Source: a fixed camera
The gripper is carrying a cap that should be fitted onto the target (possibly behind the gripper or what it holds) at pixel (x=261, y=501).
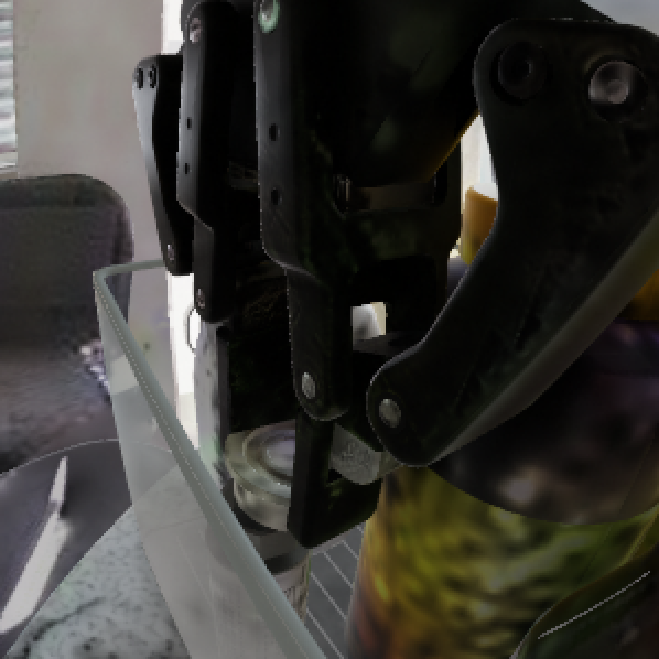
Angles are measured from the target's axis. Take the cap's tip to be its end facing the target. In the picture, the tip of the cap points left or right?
left
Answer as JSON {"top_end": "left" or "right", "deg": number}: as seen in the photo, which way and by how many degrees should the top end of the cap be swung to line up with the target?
{"top_end": "left", "deg": 7}
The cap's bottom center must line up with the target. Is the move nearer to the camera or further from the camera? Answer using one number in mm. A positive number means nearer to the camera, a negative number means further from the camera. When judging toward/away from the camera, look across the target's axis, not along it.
+0.8
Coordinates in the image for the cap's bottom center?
[290, 494]
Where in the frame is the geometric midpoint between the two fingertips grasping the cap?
[294, 487]
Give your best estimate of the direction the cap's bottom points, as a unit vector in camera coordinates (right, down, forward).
[-0.15, 0.92, 0.37]
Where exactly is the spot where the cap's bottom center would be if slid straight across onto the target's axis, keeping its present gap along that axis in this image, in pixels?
[261, 495]
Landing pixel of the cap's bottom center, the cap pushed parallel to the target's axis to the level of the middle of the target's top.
[290, 500]
